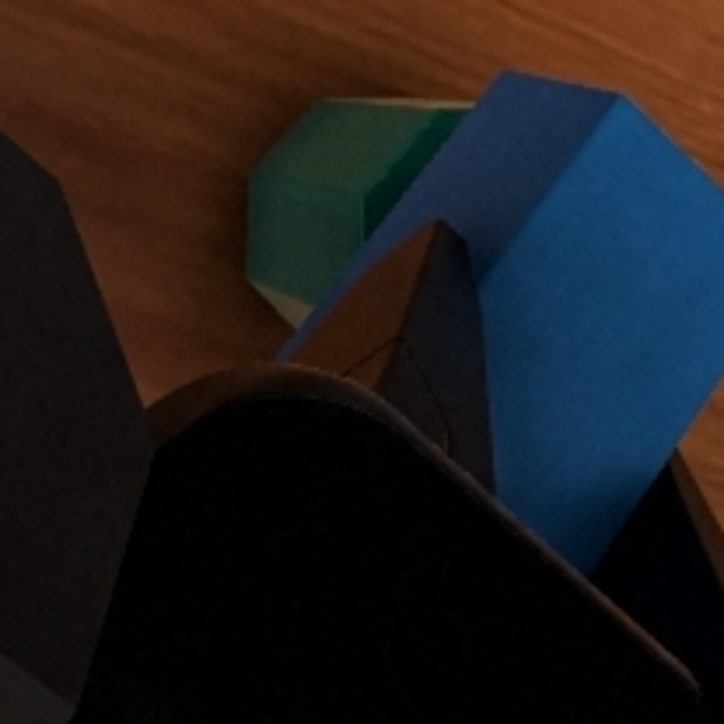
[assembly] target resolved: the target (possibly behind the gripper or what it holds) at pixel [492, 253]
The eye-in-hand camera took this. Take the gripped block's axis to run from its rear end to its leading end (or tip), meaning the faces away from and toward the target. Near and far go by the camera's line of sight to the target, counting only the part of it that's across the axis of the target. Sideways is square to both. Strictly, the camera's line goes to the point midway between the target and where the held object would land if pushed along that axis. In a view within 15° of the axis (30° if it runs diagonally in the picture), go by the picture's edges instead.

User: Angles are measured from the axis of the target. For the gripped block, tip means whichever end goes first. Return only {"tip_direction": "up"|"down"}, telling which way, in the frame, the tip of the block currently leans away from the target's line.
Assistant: {"tip_direction": "up"}
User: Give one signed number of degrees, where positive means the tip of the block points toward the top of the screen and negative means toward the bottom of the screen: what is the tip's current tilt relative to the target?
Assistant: 5
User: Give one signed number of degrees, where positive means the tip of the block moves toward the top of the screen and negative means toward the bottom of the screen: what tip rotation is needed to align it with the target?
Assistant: -5
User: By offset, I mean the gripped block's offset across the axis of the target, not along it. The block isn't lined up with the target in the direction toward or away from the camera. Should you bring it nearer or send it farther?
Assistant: Farther
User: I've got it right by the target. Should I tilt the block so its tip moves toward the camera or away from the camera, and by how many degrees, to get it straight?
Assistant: Tip toward the camera, 3°
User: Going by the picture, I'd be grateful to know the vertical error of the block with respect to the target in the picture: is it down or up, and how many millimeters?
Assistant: Down, 13 mm
